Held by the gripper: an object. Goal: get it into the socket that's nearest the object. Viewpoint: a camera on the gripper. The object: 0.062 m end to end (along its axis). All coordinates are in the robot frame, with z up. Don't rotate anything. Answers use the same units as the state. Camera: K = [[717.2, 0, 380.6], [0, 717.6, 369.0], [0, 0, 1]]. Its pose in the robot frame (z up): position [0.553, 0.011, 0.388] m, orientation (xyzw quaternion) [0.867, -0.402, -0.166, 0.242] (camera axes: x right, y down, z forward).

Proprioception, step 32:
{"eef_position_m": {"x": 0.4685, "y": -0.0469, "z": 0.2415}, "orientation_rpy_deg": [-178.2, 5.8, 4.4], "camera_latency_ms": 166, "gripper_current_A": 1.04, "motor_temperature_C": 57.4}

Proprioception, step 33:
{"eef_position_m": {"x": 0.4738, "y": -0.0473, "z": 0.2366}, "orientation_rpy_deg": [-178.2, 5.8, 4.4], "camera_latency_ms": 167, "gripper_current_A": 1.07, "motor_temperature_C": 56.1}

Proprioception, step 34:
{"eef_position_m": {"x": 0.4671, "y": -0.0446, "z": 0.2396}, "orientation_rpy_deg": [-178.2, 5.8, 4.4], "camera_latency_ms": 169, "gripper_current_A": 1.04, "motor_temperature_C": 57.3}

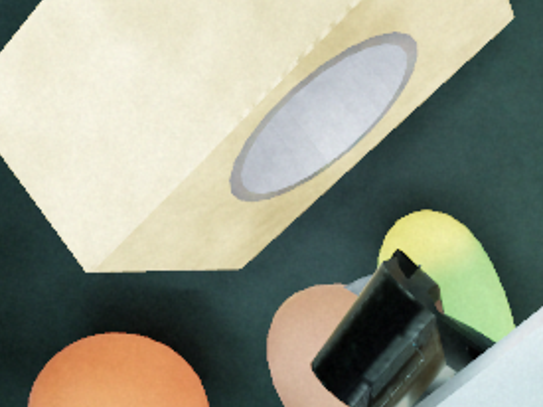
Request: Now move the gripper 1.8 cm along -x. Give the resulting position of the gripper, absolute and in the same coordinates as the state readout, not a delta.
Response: {"x": 0.4491, "y": -0.0446, "z": 0.2396}

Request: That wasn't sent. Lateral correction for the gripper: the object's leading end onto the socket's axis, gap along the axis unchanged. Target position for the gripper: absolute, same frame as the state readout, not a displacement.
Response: {"x": 0.5056, "y": -0.0460, "z": 0.2446}
